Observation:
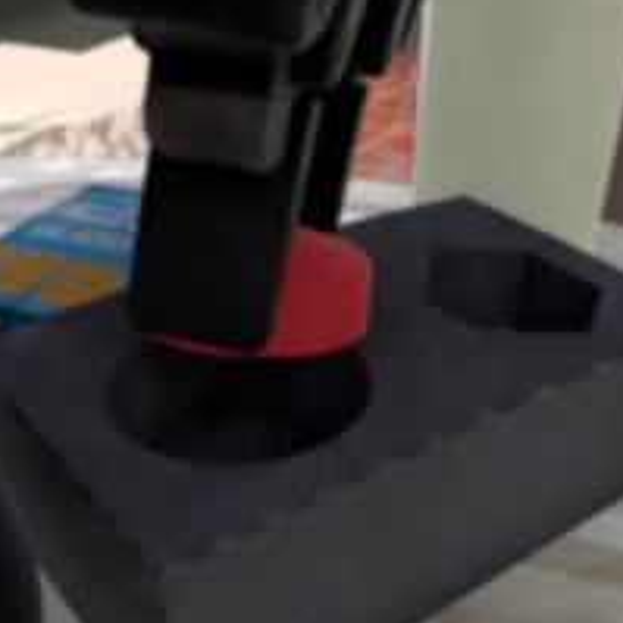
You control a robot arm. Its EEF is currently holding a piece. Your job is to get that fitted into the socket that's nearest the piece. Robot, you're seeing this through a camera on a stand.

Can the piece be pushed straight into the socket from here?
No. Tilt the piece's rear end 4.2 degrees left and 9.3 degrees towards the camera, pivoting on its leading end. Move the piece 3 mm left and 15 mm towards the camera. Then push it straight in.
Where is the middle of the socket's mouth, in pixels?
[237, 381]
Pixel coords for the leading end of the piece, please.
[252, 316]
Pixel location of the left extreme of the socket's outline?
[104, 389]
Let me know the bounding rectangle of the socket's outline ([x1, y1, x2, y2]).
[103, 318, 373, 463]
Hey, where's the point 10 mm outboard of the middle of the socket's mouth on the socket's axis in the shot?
[236, 328]
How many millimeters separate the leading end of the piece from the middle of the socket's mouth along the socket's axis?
4 mm
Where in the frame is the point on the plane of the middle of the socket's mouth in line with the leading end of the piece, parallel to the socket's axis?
[253, 335]
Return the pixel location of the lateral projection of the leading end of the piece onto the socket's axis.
[237, 361]
